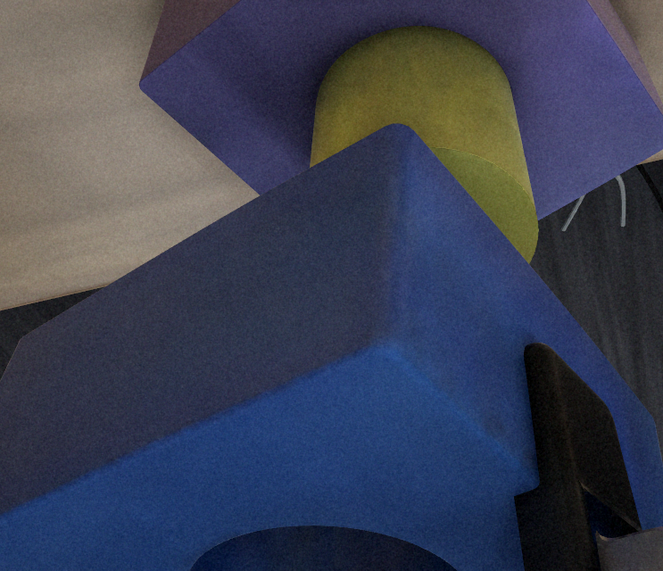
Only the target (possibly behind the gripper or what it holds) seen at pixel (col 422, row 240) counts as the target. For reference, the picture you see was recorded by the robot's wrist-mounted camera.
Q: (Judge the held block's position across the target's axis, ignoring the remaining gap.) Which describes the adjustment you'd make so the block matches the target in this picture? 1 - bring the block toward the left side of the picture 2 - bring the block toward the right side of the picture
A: 2
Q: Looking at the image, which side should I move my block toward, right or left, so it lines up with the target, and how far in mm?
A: Right, 12.9 mm
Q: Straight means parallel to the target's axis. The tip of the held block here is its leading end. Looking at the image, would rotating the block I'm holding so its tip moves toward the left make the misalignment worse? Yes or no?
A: No
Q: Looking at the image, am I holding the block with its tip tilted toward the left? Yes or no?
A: No
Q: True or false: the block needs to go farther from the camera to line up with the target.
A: False
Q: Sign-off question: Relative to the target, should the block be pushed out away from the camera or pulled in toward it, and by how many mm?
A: In toward the camera, 16.2 mm
